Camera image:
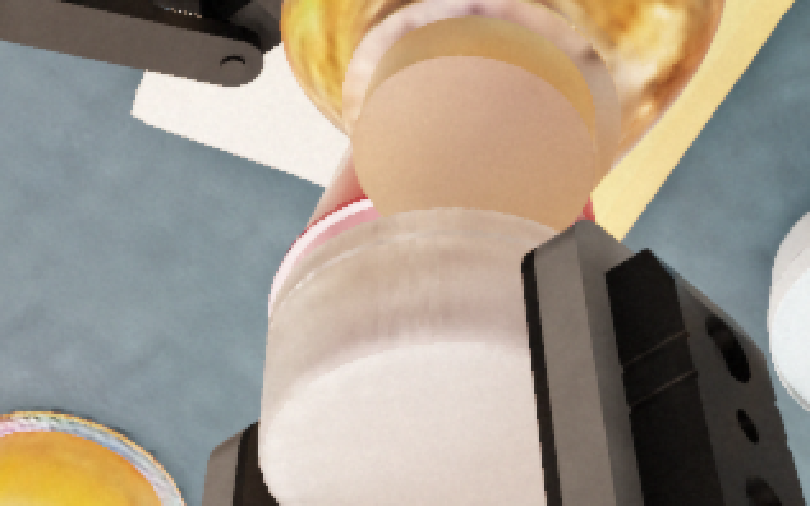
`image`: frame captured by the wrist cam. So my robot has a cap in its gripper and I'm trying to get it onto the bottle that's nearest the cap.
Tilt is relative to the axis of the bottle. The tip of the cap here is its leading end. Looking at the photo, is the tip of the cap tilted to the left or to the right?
To the left.
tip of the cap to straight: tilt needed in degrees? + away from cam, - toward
+6.7°
